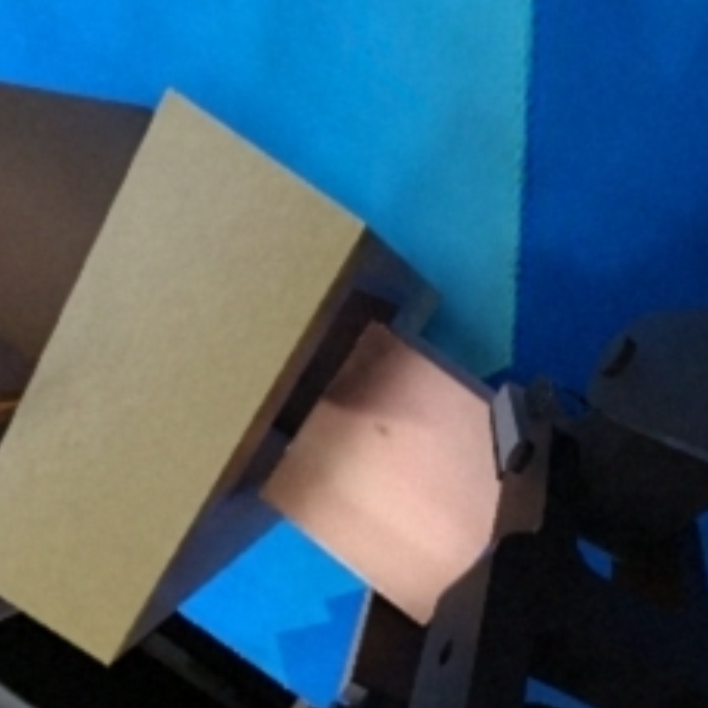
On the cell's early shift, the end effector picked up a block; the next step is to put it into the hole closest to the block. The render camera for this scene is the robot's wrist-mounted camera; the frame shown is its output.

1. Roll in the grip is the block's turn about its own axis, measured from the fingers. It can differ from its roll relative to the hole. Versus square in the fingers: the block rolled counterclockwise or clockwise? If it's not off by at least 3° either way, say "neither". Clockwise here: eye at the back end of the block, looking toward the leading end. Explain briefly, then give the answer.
Across its leading end, its midline runs from [302, 476] to [401, 329]
Square in the fingers, that would run from [309, 473] to [396, 329]
So it's rolled about 10° clockwise
Answer: Clockwise

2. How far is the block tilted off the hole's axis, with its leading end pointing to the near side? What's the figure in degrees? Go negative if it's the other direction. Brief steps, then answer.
If it were straight, the block would be seen about 81° from end-on
It's seen about 75° from end-on
Its back end leans 81 - 75 = 6° to the near side, so its leading end points to the far side
Answer: -6

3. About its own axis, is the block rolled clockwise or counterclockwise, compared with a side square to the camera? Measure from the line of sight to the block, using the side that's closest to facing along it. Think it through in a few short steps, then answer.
Across its leading end, its midline runs from [302, 476] to [401, 329]
Square to the camera, that would run from [293, 478] to [405, 333]
So it's rolled about 14° counterclockwise
Answer: Counterclockwise
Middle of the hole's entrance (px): [326, 389]
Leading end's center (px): [350, 405]
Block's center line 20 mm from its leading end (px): [409, 450]
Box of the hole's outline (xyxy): [225, 287, 401, 502]
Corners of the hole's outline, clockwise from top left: [353, 287], [401, 306], [310, 451], [225, 502]
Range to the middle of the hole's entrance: 13.2 cm
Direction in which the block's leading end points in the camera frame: [-0.80, -0.60, 0.06]
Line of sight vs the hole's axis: 78°
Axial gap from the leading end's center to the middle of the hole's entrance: 5.1 mm
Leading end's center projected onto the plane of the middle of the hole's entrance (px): [334, 394]
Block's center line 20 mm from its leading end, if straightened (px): [412, 447]
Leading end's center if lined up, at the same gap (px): [344, 400]
